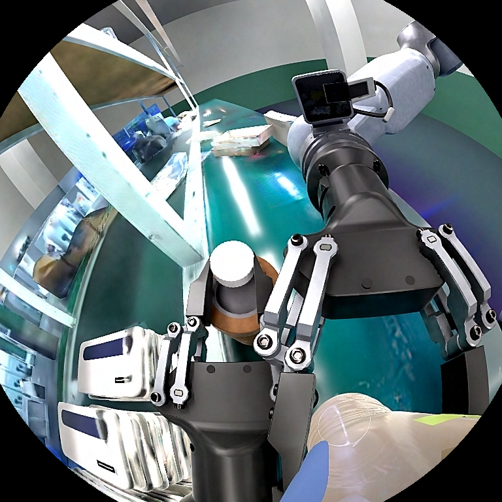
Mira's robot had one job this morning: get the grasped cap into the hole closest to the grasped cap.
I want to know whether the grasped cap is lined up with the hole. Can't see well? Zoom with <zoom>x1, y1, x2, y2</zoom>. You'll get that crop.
<zoom>180, 200, 310, 330</zoom>
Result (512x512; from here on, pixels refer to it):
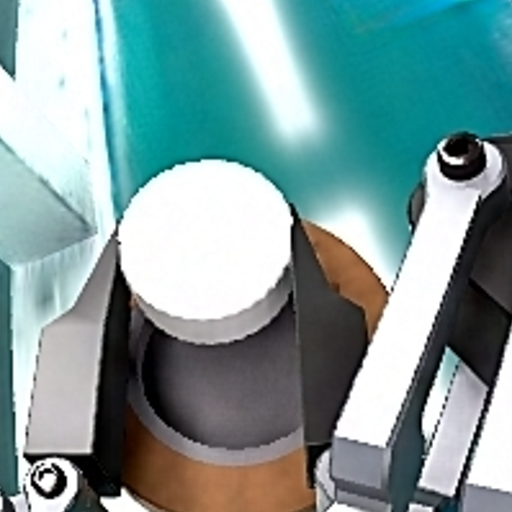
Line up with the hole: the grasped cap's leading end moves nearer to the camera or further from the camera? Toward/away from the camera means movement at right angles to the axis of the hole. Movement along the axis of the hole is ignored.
Nearer
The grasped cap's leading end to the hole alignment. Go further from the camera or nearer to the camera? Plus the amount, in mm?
Nearer, 19 mm
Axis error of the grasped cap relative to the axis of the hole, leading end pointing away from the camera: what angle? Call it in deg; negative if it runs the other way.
3
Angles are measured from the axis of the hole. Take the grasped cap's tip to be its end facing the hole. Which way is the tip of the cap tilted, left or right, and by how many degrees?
Right, 4 degrees
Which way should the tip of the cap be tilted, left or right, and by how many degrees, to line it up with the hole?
Left, 4 degrees
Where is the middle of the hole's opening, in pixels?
(235, 352)
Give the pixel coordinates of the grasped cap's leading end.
(212, 265)
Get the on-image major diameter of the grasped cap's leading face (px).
167 px
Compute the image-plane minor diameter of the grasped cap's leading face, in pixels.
150 px
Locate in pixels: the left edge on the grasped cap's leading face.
(130, 276)
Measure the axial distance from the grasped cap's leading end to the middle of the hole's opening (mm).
4 mm
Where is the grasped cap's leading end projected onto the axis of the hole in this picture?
(234, 345)
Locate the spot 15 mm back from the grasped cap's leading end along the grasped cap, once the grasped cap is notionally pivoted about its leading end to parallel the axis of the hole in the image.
(208, 230)
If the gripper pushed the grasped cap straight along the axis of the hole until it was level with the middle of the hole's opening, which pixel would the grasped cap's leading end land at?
(214, 274)
